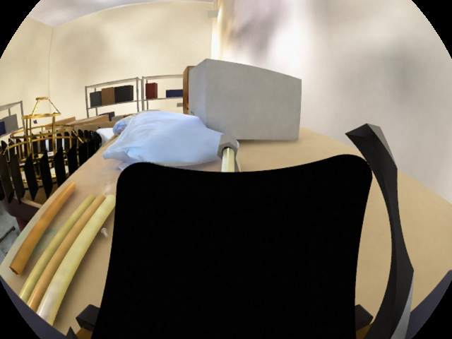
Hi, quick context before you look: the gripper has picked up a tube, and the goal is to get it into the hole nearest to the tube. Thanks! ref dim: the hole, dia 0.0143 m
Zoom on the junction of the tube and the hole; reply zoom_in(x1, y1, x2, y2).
zoom_in(190, 100, 290, 200)
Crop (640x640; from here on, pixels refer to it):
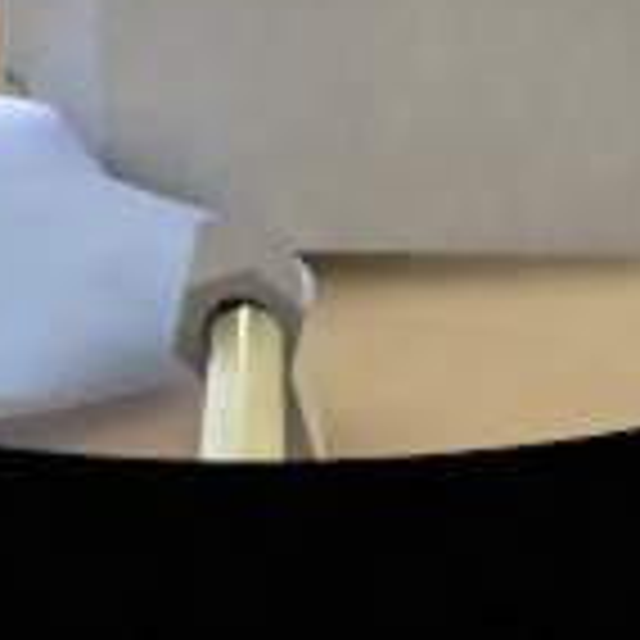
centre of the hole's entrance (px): x=238, y=334
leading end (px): x=246, y=338
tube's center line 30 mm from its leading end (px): x=243, y=426
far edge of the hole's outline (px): x=237, y=370
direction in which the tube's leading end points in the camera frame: [0.03, -0.55, 0.83]
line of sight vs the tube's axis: 28.1°

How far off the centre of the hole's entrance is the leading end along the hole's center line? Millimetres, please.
Unclear at this size: probably 0 to 10 mm. A closer look would settle it.
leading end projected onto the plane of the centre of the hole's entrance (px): x=246, y=335

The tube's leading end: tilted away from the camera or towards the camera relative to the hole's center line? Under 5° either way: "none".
towards

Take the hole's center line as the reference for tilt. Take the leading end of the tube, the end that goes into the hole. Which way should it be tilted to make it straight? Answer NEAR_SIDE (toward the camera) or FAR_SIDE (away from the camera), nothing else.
FAR_SIDE

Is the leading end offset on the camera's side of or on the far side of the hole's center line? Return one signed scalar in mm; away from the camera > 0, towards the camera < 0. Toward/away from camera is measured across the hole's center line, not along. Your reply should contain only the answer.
0
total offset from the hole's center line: 2 mm
